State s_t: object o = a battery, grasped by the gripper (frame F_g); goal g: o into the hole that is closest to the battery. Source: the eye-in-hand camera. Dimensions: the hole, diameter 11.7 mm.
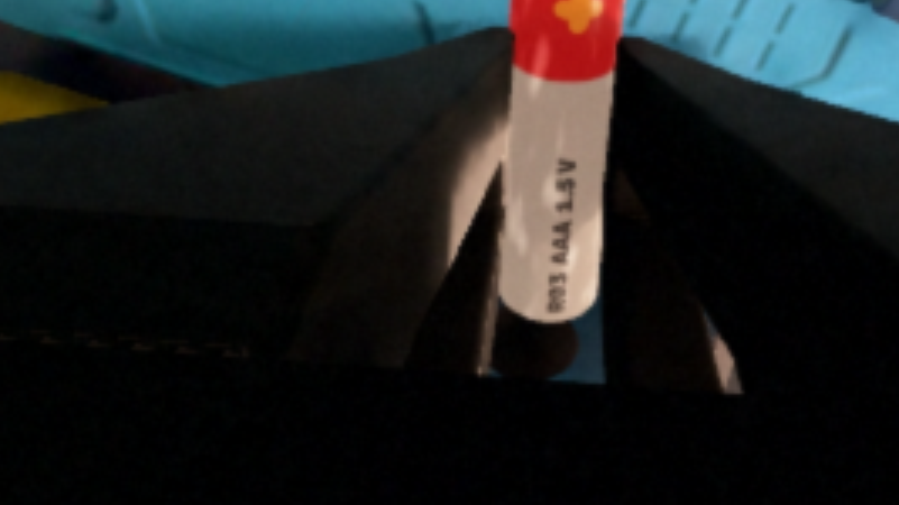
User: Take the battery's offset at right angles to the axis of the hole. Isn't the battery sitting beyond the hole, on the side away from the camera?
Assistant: No

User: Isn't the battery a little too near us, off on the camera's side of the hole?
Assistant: Yes

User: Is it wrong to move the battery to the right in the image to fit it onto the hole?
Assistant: Yes
